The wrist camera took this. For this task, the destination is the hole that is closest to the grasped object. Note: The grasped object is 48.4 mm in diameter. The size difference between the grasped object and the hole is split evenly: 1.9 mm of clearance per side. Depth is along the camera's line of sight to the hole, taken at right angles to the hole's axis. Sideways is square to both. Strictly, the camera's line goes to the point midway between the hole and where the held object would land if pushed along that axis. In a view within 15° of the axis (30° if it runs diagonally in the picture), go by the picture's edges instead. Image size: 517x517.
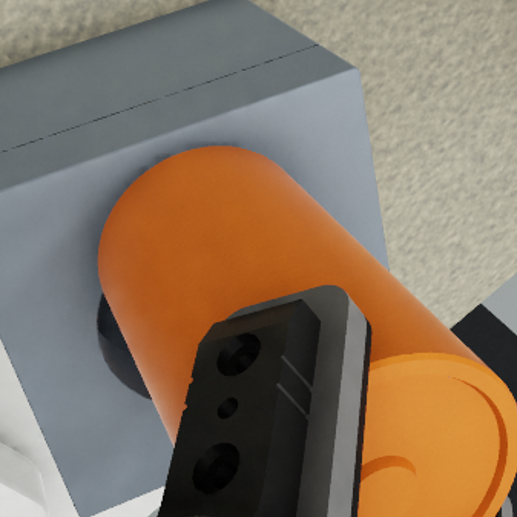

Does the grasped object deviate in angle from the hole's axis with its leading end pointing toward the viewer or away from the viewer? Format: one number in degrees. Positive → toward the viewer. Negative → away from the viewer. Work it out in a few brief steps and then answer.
If it were straight, the grasped object would be seen about 32° from end-on
It's seen about 33° from end-on
Its tail end leans 33 - 32 = 1° away from the viewer, so its leading end points toward the viewer
=> 1

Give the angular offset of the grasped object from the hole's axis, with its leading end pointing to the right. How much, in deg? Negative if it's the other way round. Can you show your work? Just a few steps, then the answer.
Leading end at (205, 248)
50 mm back along its center line: (296, 377)
If it were straight, that would be at (291, 376)
The difference has a component of 4.0 px to the right
At about 5.76 px/mm, that's 4.0 / 5.76 = 0.7 mm
Its tail end leans asin(0.7 / 50) = 1° that way, so its leading end points to the left
=> -1

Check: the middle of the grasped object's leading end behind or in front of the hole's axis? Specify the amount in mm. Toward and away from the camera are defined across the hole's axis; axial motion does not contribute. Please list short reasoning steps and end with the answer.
Leading end at (205, 248), hole at (209, 311)
Gap along the axis ≈ 2.5 mm
Pushed straight in, it lands at (202, 243)
Its miss has a component of 61.7 px toward the viewer
Scale that way ≈ 3.66 px/mm
Offset = 61.7 / 3.66 = 16.9 mm
=> 16.9 mm in front

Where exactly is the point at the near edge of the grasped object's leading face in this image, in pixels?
(153, 164)

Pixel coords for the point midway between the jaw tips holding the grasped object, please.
(372, 434)

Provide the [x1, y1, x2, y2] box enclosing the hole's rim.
[98, 208, 314, 404]

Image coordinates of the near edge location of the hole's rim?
(155, 228)

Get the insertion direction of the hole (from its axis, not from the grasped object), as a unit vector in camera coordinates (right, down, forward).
[-0.31, -0.44, 0.84]

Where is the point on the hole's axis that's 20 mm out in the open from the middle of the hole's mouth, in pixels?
(237, 358)

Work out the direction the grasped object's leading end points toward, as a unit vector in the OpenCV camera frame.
[-0.33, -0.45, 0.83]

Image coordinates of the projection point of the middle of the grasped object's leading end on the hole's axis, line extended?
(212, 317)
